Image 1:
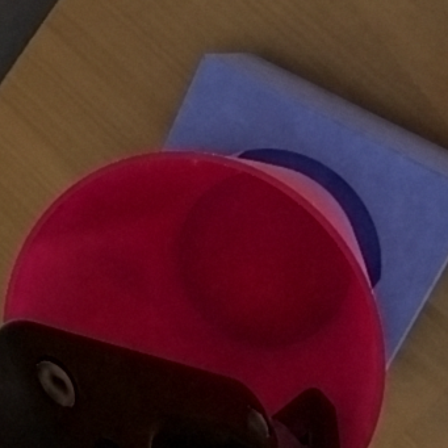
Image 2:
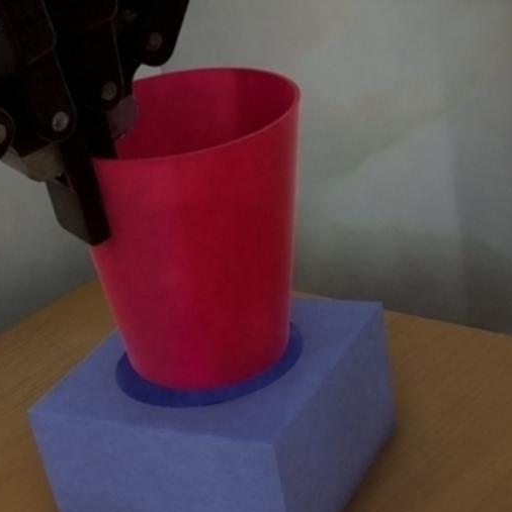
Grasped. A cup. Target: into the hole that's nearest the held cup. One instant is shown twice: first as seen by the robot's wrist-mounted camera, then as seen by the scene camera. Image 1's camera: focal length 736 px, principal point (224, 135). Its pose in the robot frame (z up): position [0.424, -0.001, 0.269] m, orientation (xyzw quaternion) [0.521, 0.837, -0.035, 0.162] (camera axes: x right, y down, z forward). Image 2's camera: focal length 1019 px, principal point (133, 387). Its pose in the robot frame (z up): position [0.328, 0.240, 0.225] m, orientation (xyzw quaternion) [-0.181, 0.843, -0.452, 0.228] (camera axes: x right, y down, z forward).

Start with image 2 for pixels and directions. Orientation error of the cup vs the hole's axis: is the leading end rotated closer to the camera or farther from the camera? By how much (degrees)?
farther, 4°
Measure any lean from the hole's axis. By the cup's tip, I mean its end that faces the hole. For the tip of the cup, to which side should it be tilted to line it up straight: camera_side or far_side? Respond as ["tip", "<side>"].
["tip", "camera_side"]
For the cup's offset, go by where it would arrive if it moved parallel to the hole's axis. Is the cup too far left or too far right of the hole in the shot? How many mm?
Right, 0.9 mm
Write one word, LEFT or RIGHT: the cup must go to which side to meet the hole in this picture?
LEFT
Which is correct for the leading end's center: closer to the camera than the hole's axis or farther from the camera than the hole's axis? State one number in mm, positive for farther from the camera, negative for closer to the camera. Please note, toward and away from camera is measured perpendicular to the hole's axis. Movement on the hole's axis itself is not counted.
0.8
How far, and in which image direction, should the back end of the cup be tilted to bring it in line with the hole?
3° to the left
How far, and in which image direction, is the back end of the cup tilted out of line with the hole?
3° to the right
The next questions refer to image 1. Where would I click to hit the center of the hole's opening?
(271, 256)
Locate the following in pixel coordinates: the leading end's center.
(264, 256)
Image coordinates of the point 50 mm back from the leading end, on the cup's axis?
(223, 301)
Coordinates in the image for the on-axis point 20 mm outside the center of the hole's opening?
(253, 274)
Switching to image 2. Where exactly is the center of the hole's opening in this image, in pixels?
(207, 355)
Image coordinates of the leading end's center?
(208, 343)
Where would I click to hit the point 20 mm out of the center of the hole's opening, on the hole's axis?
(197, 305)
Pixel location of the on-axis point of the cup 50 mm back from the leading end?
(188, 214)
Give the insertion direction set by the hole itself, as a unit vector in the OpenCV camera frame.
[0.22, 0.84, 0.49]
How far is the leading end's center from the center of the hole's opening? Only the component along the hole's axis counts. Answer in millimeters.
4.0 mm
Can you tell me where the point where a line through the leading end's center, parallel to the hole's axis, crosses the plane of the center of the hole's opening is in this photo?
(210, 353)
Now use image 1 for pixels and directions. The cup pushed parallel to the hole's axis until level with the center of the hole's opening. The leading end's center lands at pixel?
(268, 253)
